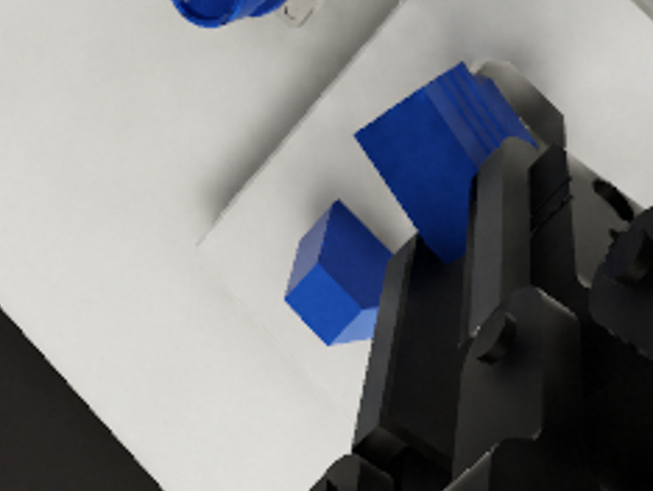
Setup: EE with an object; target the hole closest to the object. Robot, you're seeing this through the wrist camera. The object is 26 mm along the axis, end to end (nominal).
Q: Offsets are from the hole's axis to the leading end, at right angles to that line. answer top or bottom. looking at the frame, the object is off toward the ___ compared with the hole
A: bottom
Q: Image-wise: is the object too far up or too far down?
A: Too far down
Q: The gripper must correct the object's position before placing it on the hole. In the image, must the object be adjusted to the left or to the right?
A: To the right
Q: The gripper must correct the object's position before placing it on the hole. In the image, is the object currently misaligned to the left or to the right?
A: To the left
